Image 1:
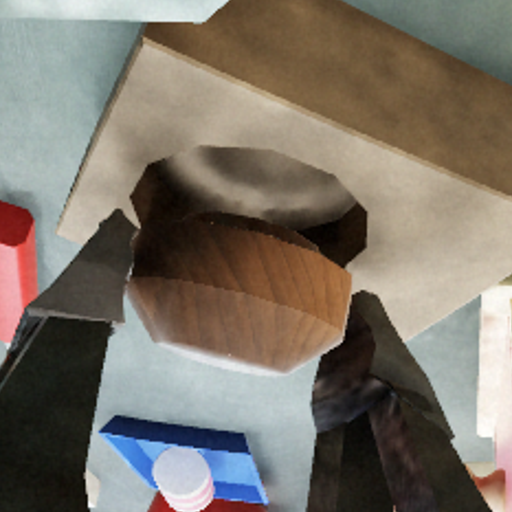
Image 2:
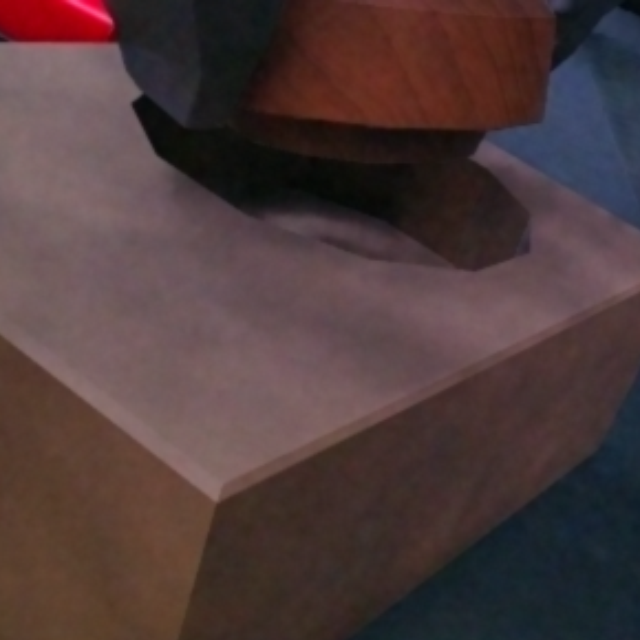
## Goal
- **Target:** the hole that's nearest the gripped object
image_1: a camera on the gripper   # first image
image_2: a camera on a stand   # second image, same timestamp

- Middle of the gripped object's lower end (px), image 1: (250, 239)
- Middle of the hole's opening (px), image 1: (248, 224)
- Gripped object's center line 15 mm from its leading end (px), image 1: (232, 310)
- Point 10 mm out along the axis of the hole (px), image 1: (241, 266)
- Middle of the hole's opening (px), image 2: (346, 163)
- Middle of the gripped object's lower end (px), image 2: (355, 136)
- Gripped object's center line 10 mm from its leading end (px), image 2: (360, 47)
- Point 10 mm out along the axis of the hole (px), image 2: (370, 83)
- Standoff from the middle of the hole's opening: 4 mm
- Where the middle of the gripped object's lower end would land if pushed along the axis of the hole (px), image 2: (346, 166)
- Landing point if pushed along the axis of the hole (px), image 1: (252, 224)
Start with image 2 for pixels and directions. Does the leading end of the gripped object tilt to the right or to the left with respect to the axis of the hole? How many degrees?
14° right
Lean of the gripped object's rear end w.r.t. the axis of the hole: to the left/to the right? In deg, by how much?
14° left
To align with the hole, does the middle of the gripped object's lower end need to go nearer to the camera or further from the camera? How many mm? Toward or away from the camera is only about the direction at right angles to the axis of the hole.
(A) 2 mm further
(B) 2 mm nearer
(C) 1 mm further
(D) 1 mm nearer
C
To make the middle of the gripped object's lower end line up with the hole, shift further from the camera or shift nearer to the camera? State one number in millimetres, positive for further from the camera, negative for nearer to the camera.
1
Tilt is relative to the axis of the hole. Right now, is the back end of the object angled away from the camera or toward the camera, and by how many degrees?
Away from the camera, 8 degrees
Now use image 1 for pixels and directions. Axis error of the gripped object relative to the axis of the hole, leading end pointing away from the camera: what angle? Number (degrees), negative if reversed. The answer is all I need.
-15
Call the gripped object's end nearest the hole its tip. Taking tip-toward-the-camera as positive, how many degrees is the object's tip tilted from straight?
15 degrees
